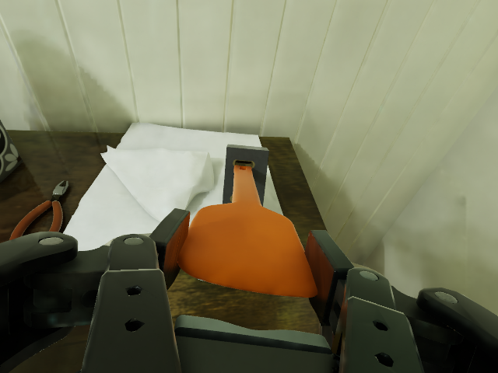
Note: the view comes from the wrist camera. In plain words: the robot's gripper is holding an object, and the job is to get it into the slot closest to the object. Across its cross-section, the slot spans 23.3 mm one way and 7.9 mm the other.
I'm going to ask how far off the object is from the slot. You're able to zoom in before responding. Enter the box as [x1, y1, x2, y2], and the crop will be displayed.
[190, 120, 290, 220]
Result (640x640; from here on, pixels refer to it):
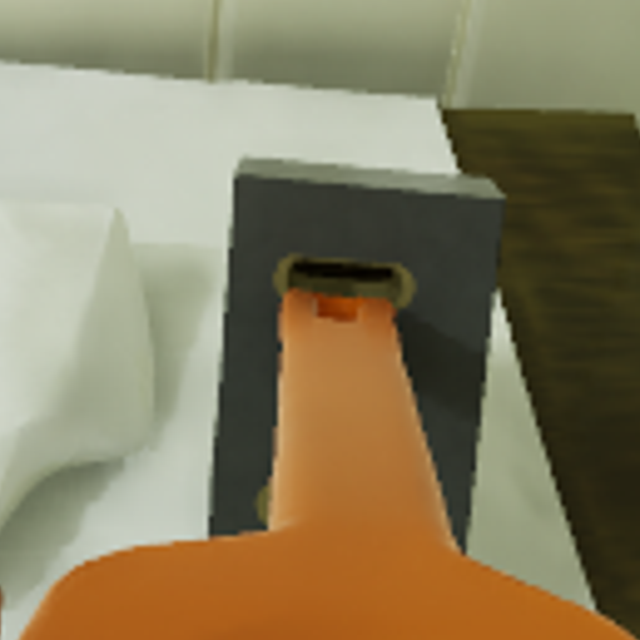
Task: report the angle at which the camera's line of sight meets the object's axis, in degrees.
9.9 deg
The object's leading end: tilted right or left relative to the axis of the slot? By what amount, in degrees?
left, 0.1 deg
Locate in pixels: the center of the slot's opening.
(344,283)
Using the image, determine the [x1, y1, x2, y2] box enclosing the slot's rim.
[286, 260, 403, 306]
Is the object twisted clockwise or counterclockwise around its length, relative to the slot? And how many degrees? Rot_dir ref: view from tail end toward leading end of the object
clockwise, 0.9 deg
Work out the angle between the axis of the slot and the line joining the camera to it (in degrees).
9.9 deg
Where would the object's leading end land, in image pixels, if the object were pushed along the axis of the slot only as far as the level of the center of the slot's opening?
(337,307)
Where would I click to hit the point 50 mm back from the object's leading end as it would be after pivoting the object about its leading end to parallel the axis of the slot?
(340,362)
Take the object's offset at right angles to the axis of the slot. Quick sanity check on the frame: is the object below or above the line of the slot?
Below
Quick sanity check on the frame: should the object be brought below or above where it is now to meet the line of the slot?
Above
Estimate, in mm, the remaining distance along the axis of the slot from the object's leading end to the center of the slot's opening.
Can't tell exactly from nearly end-on: roughly 0 to 22 mm. A side view would settle it.
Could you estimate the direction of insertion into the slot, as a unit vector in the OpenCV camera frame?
[-0.03, -0.25, 0.97]
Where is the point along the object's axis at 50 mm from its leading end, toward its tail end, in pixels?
(341,358)
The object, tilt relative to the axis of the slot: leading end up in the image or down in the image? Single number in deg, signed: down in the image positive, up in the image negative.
0.8
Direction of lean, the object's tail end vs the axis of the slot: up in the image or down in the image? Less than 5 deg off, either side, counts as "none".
none
